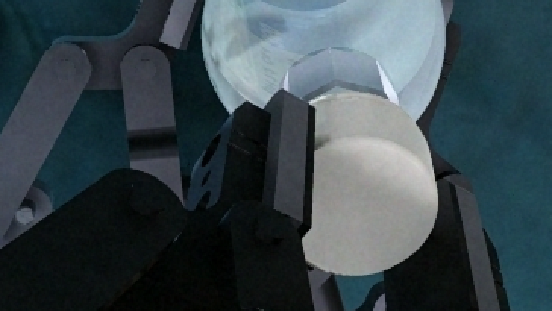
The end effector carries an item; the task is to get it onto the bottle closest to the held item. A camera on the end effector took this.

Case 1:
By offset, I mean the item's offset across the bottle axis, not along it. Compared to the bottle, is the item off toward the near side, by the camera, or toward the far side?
Toward the far side, 3.2 mm.
